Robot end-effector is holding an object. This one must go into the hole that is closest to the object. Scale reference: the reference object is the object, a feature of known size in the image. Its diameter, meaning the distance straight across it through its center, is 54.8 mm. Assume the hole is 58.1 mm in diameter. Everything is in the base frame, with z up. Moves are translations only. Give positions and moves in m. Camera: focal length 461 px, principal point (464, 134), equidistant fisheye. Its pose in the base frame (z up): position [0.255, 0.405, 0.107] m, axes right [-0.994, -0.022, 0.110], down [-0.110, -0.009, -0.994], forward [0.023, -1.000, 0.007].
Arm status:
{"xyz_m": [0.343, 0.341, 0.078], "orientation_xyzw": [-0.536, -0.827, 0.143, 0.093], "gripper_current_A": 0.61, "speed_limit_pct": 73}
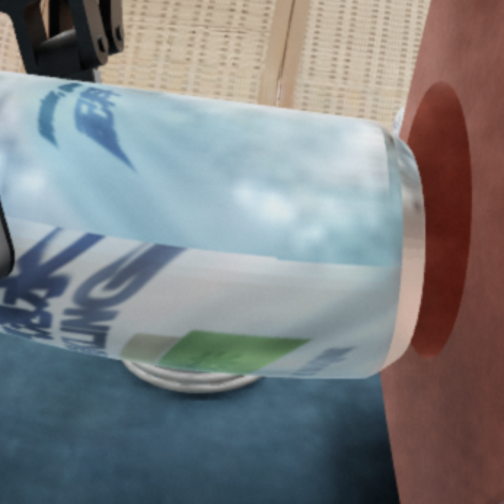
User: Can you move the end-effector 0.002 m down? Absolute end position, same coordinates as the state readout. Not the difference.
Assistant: [0.343, 0.341, 0.076]
